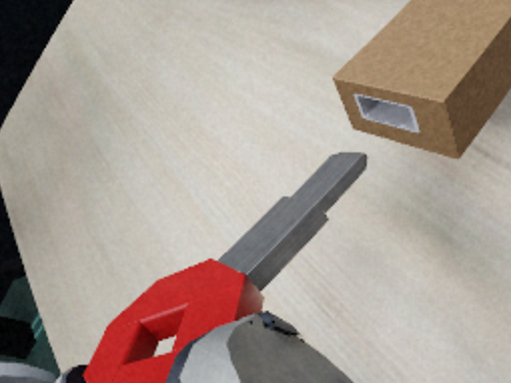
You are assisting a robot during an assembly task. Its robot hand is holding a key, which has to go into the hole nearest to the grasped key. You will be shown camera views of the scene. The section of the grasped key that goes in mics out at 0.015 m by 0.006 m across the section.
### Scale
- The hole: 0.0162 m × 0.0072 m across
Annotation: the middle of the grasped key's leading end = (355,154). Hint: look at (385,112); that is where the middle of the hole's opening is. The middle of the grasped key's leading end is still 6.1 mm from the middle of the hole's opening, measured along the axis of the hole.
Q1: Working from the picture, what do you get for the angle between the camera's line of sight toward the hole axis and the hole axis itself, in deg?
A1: 58

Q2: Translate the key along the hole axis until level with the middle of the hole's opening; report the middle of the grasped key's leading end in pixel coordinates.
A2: (369,138)

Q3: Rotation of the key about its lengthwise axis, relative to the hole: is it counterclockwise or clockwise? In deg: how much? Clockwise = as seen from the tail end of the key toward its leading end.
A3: 16 degrees counterclockwise

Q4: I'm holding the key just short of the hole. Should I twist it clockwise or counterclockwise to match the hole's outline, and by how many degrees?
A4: Clockwise, 16 degrees.

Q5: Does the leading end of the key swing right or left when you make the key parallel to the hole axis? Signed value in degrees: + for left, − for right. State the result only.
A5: -1

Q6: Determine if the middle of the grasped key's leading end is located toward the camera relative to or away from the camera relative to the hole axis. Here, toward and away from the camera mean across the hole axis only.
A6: Away

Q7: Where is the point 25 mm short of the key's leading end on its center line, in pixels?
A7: (291,222)

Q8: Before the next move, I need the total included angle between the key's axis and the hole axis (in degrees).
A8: 1
